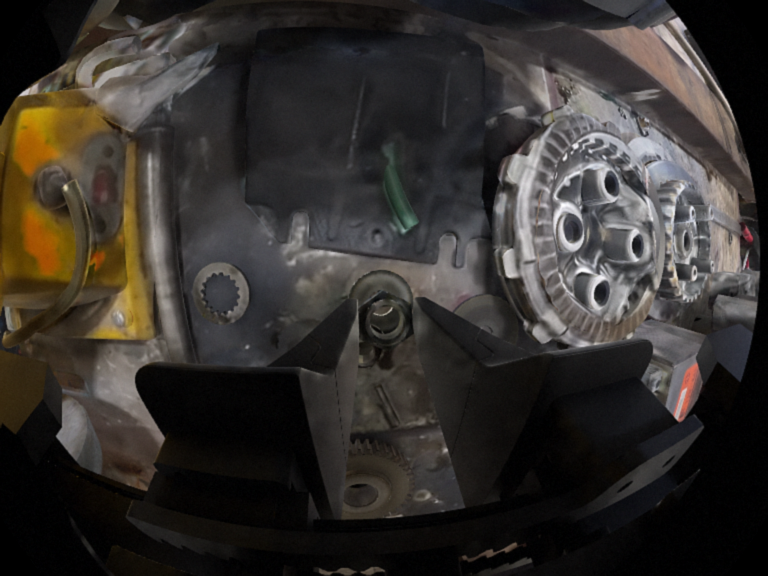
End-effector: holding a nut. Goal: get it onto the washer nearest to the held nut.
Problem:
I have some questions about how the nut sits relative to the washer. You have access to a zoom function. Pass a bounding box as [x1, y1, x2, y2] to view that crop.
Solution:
[330, 250, 450, 370]
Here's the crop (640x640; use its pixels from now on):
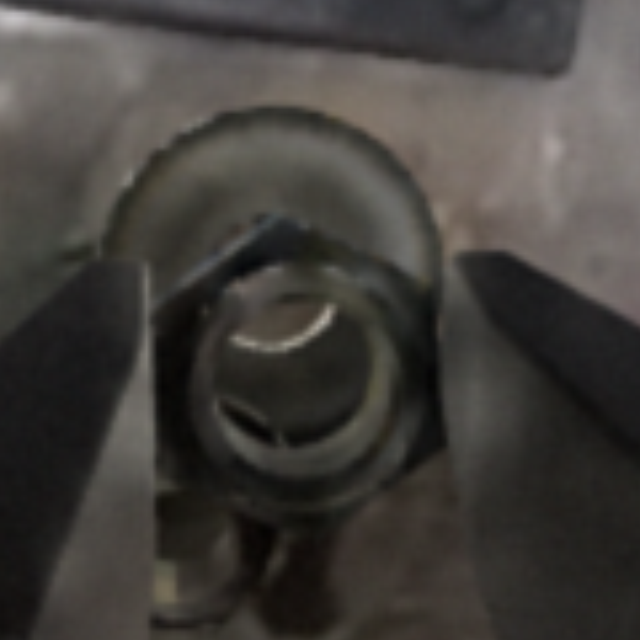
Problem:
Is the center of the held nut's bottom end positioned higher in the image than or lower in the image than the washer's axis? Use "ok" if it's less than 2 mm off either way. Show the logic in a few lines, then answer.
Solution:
Leading end at (290, 367), washer at (274, 284)
Gap along the axis ≈ 15.8 mm
Pushed straight on, it lands at (257, 322)
Its miss has a component of 37.8 px down in the image
Scale that way ≈ 11.9 px/mm
Offset = 37.8 / 11.9 = 3.2 mm
Answer: Lower
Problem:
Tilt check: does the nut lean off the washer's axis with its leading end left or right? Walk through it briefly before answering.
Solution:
Leading end at (290, 367)
10 mm back along its center line: (302, 391)
If it were straight, that would be at (316, 402)
The difference has a component of 13.8 px left
At about 14.65 px/mm, that's 13.8 / 14.65 = 0.9 mm
Its tail end leans asin(0.9 / 10) = 5° that way, so its leading end points right
Answer: Right
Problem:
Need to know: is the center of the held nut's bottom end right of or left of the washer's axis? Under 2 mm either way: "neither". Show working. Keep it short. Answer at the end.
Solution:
Leading end at (290, 367), washer at (274, 284)
Gap along the axis ≈ 15.8 mm
Pushed straight on, it lands at (257, 322)
Its miss has a component of 16.7 px left
Scale that way ≈ 12.01 px/mm
Offset = 16.7 / 12.01 = 1.4 mm
Answer: neither
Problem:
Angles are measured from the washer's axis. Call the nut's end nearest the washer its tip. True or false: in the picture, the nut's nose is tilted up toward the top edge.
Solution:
False
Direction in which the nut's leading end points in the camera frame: [-0.08, -0.06, 1.00]
